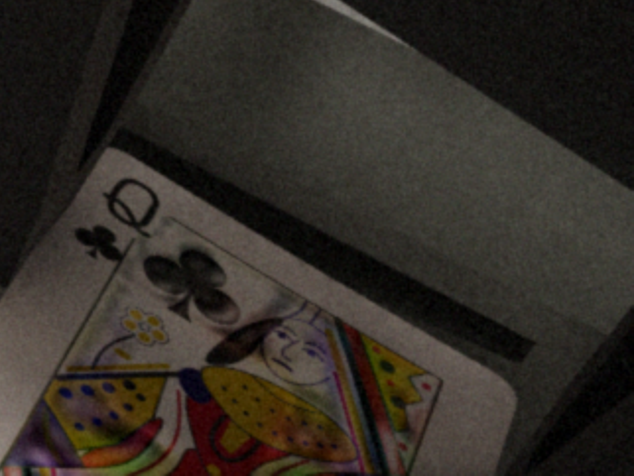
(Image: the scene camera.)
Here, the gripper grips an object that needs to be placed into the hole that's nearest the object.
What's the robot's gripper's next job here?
Swing the object's tail end 8° right and 2° to the far side, pivoting on its leading end. Move the object 5.1 mm to the far side. Then slide it straight in.

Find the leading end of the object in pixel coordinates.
(310, 264)

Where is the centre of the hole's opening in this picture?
(299, 244)

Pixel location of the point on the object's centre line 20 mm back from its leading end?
(265, 359)

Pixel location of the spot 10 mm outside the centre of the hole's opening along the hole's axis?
(290, 293)

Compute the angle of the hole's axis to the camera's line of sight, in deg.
35

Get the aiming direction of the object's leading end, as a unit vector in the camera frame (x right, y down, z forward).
[0.33, -0.43, 0.84]

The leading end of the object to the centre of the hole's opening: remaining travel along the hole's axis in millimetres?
10.8 mm

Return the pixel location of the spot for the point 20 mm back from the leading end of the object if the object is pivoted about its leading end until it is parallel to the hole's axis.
(289, 371)

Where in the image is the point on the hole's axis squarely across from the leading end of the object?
(289, 297)

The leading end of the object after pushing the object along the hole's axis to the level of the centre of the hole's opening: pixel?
(320, 211)
